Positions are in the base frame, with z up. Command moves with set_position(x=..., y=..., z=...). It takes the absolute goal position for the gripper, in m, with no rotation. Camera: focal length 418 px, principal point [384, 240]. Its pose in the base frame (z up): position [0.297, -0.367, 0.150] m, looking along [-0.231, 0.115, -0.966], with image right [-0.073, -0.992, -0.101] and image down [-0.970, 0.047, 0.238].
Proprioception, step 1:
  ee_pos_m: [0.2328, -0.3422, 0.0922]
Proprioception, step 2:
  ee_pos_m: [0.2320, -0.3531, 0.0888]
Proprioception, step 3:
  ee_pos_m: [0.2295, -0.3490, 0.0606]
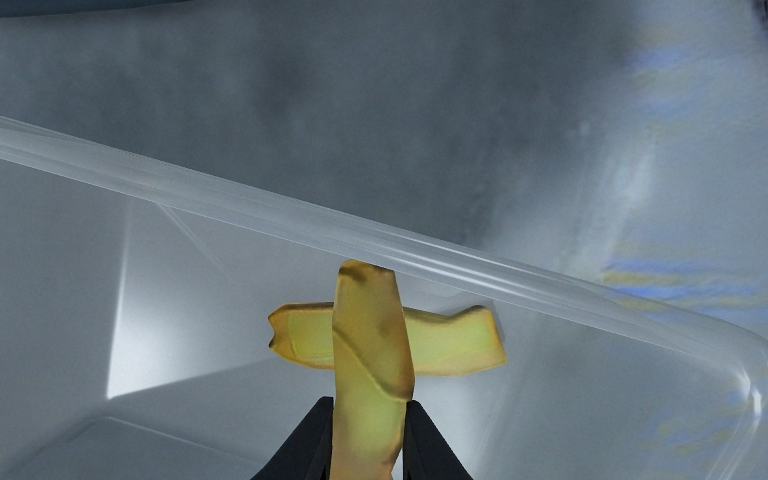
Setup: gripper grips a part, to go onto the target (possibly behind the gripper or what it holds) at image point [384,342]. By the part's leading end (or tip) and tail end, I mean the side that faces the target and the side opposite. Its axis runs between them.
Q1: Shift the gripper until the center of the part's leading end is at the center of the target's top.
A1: set_position(x=0.2312, y=-0.3498, z=0.0303)
